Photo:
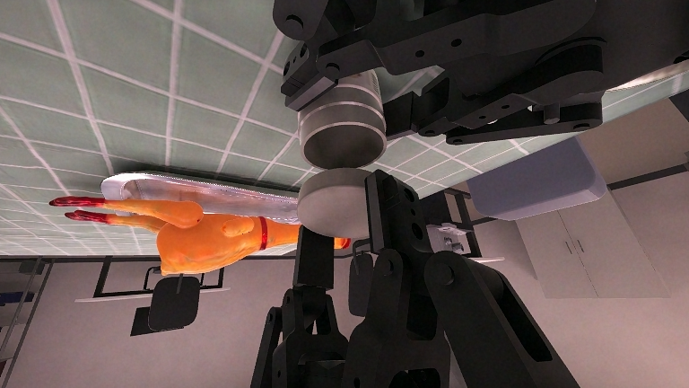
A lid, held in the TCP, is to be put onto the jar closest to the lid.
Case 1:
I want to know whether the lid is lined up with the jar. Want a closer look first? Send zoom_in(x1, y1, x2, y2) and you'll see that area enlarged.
zoom_in(260, 100, 420, 260)
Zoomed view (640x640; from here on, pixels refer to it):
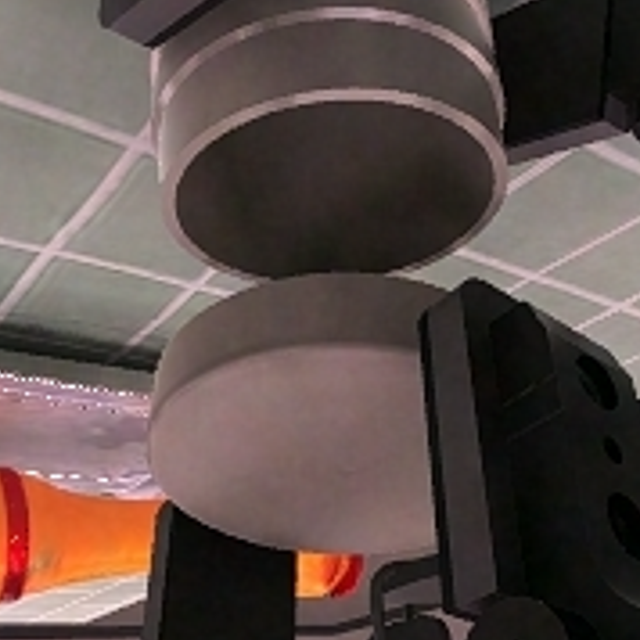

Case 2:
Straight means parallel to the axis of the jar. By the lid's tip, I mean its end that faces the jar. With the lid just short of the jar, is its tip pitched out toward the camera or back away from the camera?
Back away from the camera

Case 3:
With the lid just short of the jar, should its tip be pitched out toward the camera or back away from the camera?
Out toward the camera

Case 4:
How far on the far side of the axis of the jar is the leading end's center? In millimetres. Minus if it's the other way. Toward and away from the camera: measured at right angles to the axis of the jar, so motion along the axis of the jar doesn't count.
16.3

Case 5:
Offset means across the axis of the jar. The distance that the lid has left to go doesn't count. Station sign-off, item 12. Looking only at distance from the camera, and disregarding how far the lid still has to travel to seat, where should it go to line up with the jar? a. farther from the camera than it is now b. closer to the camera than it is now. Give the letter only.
b

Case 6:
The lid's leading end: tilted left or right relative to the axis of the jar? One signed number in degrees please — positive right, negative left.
5

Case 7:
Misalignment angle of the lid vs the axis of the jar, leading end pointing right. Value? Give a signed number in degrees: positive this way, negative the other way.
5
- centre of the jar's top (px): (336, 206)
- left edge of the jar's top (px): (163, 224)
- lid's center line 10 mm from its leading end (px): (345, 461)
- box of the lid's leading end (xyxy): [155, 271, 536, 492]
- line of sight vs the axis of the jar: 57°
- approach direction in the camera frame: [-0.09, -0.92, 0.38]
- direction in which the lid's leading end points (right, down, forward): [0.01, -0.80, 0.59]
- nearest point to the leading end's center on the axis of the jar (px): (351, 353)
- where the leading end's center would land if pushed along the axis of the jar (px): (332, 267)
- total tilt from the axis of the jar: 15°
